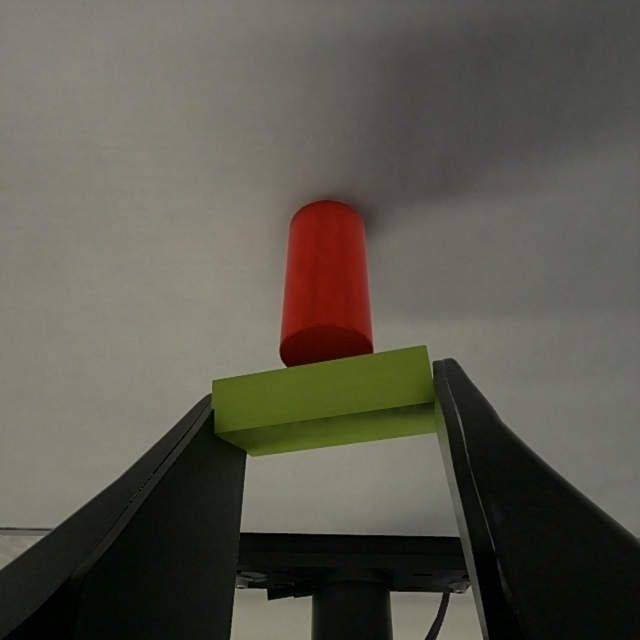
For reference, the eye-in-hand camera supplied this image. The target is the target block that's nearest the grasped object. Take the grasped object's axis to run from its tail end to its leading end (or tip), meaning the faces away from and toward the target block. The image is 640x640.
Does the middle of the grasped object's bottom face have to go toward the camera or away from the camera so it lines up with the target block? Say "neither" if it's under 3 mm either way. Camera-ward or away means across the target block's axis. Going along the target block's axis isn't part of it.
neither
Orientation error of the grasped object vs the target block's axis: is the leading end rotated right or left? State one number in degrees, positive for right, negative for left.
-4
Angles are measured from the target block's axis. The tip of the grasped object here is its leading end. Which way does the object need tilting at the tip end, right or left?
Right
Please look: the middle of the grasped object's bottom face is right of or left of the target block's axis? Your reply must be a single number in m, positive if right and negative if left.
0.0004
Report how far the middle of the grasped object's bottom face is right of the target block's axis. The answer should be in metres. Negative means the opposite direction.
0.0004
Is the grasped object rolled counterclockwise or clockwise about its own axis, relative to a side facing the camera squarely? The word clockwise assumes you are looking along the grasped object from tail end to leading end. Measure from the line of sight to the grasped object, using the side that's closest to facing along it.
counterclockwise
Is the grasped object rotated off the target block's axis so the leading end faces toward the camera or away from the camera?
toward
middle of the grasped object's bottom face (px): x=327, y=381
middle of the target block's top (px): x=326, y=355
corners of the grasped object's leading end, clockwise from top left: x=211, y=379, x=426, y=343, x=433, y=382, x=251, y=410
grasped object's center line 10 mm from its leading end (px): x=331, y=420
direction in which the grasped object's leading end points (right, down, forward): [-0.07, -0.88, 0.47]
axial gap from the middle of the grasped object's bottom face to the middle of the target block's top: 0.0083 m
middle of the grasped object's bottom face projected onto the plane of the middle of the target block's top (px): x=327, y=354
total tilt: 14°
